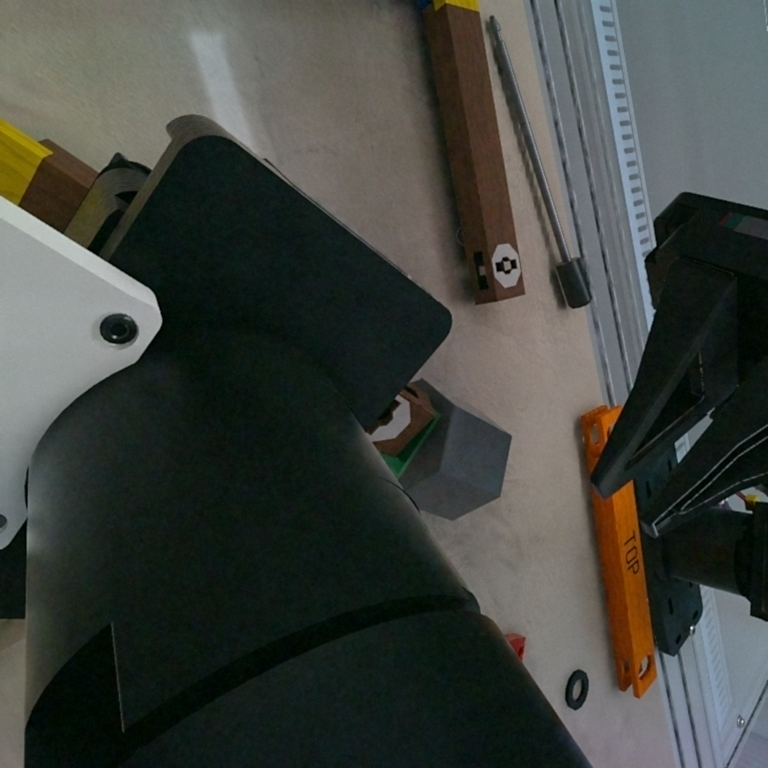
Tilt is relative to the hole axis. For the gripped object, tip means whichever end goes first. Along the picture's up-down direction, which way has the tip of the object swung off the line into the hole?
Downward
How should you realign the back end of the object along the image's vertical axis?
Tilt it down
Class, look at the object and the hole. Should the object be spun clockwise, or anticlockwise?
anticlockwise
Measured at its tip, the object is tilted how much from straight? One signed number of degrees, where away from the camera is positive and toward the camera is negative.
-8°
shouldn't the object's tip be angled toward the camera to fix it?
no
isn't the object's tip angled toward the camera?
yes
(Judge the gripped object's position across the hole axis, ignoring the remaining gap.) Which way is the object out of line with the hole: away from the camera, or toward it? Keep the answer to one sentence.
It is out of line toward the camera.
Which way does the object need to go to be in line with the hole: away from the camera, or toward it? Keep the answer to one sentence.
It needs to go away from the camera.
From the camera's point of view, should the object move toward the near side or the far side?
Toward the far side.
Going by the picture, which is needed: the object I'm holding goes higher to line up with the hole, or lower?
lower
